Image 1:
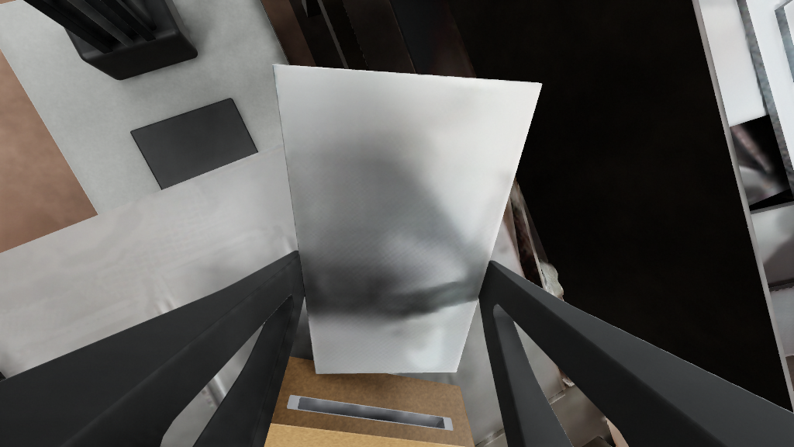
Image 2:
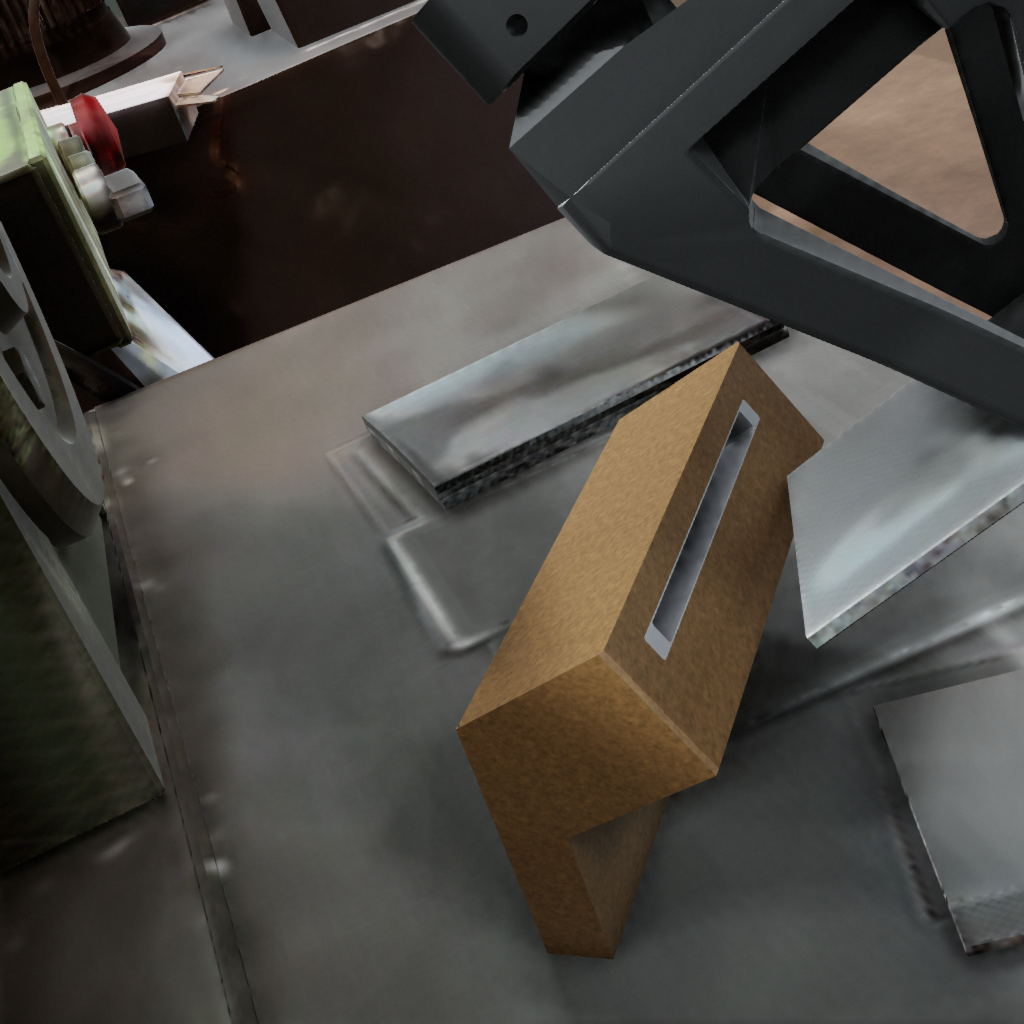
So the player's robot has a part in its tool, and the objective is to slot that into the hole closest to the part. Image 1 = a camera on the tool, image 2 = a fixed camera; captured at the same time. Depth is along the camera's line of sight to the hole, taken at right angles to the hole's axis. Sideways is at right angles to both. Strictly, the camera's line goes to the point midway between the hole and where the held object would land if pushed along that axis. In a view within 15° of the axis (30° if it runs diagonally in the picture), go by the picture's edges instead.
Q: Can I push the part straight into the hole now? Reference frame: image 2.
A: Not yet. Swing the part's rear end 8° down in the image and 15° towards the camera, pivoting on its leading end. Move the part 13 mm up in the image and 4 mm towards the camera. Then guide it straight in.
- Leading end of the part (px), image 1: [387, 369]
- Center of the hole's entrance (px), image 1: [375, 413]
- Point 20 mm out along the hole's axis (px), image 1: [393, 385]
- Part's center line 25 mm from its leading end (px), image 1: [390, 332]
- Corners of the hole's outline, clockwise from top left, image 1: [300, 396], [443, 417], [445, 428], [297, 409]
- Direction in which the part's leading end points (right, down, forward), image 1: [-0.07, 0.85, 0.52]
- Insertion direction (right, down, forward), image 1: [-0.36, 0.82, 0.45]
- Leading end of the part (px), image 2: [800, 552]
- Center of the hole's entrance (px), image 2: [708, 516]
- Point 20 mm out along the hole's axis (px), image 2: [801, 463]
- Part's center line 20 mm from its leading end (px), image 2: [898, 479]
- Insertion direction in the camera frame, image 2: [-0.66, 0.43, 0.62]
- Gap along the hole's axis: 10 mm
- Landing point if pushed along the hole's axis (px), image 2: [755, 576]
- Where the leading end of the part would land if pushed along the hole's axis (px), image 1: [379, 382]
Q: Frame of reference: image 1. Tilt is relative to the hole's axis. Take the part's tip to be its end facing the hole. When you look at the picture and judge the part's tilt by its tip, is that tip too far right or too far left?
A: The tip is too far right.
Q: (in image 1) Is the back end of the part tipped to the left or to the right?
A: left
